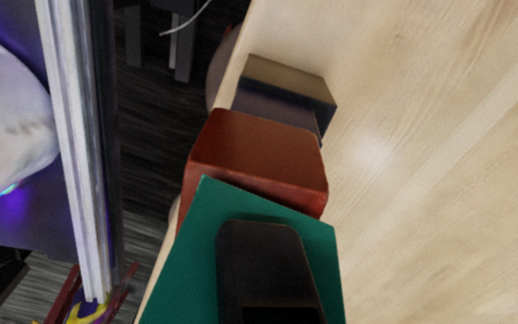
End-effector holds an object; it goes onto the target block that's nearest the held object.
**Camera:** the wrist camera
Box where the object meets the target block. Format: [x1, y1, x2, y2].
[150, 4, 470, 324]
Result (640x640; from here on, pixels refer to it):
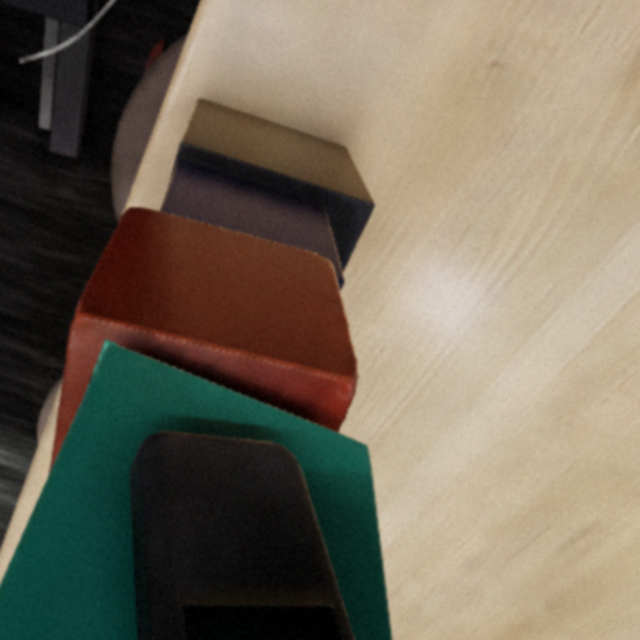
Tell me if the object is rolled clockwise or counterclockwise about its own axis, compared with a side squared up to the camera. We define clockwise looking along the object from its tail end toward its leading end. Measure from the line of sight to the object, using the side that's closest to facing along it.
Clockwise
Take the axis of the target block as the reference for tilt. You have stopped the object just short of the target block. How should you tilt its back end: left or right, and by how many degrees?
Right, 4°
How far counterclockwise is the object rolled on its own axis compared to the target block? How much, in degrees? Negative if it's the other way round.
-8
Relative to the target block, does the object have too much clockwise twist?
Yes.
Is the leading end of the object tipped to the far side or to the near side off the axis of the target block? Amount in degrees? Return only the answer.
4° to the near side
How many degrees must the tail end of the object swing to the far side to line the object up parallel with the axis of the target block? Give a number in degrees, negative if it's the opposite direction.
-4
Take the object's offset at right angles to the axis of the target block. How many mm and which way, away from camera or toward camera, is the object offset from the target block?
2.5 mm toward the camera.
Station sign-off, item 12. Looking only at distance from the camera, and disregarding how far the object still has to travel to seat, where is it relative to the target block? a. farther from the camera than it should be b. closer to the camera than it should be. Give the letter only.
b
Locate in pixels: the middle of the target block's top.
[187, 451]
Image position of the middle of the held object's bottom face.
[188, 474]
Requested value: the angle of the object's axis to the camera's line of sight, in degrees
52
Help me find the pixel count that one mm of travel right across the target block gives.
5.3
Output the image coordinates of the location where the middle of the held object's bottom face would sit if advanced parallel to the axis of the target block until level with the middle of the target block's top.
[192, 442]
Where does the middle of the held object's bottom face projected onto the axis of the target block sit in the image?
[183, 483]
